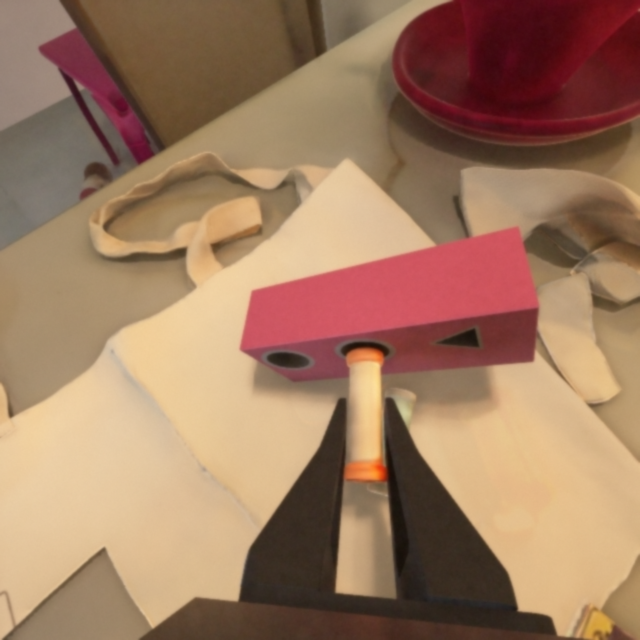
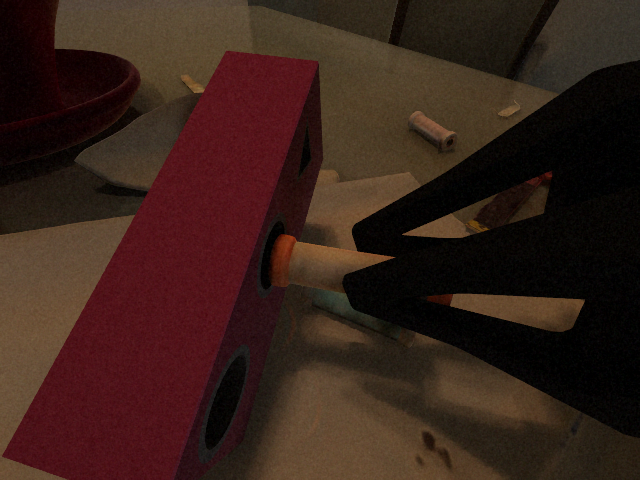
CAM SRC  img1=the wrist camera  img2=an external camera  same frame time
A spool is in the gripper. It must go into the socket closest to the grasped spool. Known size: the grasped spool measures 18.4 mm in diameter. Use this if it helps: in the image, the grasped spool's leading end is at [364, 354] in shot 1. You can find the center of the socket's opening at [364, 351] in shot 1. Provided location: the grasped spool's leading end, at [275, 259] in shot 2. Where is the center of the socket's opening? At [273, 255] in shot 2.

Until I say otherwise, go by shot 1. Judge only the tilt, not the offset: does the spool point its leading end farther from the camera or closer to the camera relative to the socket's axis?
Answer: farther
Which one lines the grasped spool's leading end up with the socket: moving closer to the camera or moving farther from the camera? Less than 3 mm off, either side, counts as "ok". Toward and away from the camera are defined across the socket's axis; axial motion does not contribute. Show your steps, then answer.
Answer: Shot 1: leading end at [364, 354], socket at [364, 351]
Shot 2: leading end at [275, 259], socket at [273, 255]
Let g be the gap along the axis, d the offset away from shot 1's camera, and s the offset to the right in shot 1
s ≈ 0.0 mm
In shot 1 it looks 1.3 mm out along the axis: 0.92 g + 0.39 d = 1.3
In shot 2 it looks 1.3 mm across the axis (down is positive): 0.63 d - 0.78 s = 1.3
Solving: g = 0.5 mm, d = 2.1 mm
Answer: ok
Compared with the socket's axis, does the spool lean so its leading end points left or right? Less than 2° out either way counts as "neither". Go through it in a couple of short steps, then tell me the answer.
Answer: Leading end at [364, 354]
50 mm back along its center line: [365, 460]
If it were straight, that would be at [362, 461]
The difference has a component of 3.1 px right
At about 2.34 px/mm, that's 3.1 / 2.34 = 1.3 mm
Its rear end leans asin(1.3 / 50) = 1° that way, so its leading end points left
Answer: neither
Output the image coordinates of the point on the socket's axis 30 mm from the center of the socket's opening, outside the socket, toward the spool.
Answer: [363, 412]
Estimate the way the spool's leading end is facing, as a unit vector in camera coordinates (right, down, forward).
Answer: [0.06, -0.86, 0.50]
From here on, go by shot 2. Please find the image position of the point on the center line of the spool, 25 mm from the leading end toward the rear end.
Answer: [345, 270]
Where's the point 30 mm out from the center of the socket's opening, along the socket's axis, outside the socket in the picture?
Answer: [358, 272]
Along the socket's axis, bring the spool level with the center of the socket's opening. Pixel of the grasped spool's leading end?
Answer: [274, 258]
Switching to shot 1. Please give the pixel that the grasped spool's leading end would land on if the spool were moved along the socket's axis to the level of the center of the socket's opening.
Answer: [364, 353]
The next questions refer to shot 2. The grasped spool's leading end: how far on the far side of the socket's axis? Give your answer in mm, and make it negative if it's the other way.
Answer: 1.6
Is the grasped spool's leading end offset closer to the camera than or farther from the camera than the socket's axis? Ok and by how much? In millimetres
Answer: farther, 1.6 mm
